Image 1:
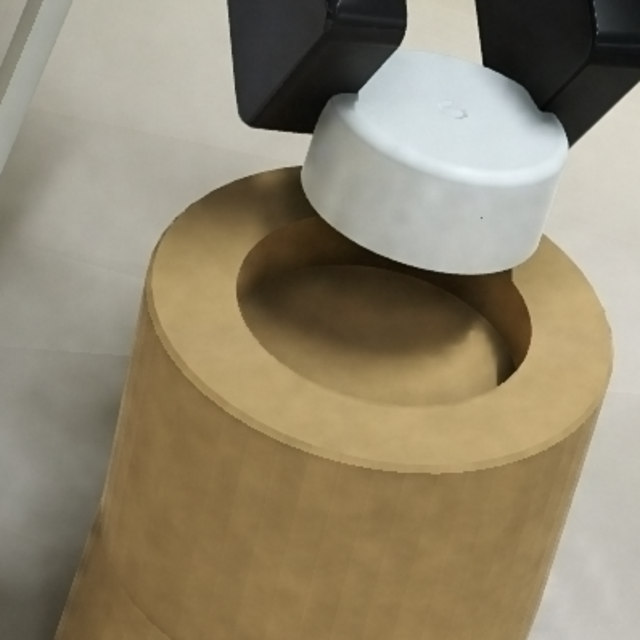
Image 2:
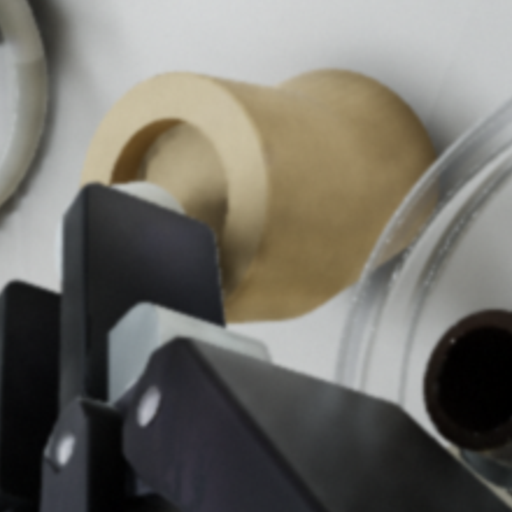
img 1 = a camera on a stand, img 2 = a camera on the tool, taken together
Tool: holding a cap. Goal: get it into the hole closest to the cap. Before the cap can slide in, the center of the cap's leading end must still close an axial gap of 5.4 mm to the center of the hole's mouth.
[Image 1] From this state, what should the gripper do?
Swing the cap's back end 3 deg left and 7 deg to the near side, pivoting on its leading end. Shift the cap 8.4 mm to the near side. Then push it straight in.
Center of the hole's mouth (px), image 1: (385, 306)
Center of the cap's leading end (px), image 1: (421, 204)
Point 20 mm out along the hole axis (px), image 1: (431, 125)
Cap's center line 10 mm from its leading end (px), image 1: (452, 109)
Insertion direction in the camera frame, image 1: [-0.27, 0.78, 0.56]
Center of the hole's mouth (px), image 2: (164, 199)
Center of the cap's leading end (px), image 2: (145, 251)
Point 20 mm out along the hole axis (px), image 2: (74, 193)
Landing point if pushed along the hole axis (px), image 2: (169, 251)
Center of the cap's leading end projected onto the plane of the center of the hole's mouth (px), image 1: (409, 252)
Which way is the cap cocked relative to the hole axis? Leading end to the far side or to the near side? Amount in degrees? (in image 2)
Near side, 2 deg
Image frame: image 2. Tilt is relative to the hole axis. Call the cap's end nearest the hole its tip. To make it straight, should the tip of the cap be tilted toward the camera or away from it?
The tip should be tilted 2° away from the camera.
